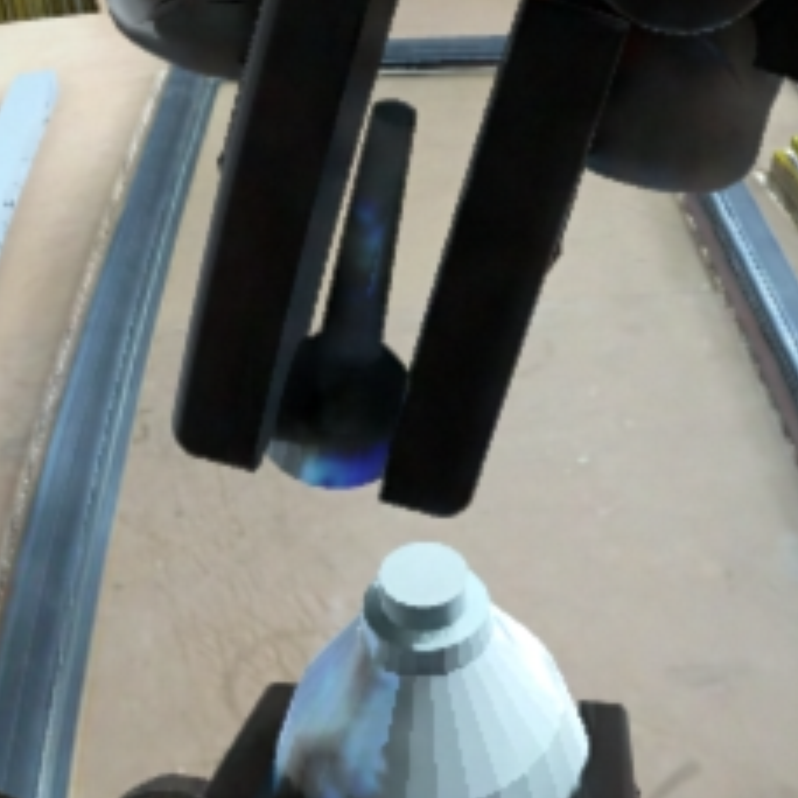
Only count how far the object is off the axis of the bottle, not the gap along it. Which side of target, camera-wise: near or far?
Near.
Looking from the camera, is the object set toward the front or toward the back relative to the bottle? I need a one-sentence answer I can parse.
It is set toward the front.
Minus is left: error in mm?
-7 mm
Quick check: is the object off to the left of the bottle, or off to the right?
It's off to the left.
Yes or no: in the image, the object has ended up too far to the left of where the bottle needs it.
Yes
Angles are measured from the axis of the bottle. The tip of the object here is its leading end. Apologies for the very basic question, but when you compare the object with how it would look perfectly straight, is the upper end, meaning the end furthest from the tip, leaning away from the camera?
No
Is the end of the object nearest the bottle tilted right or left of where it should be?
left
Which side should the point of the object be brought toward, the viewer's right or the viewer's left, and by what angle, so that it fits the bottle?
The viewer's right, 10°
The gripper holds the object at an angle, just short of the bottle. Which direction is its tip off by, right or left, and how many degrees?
Left, 10 degrees
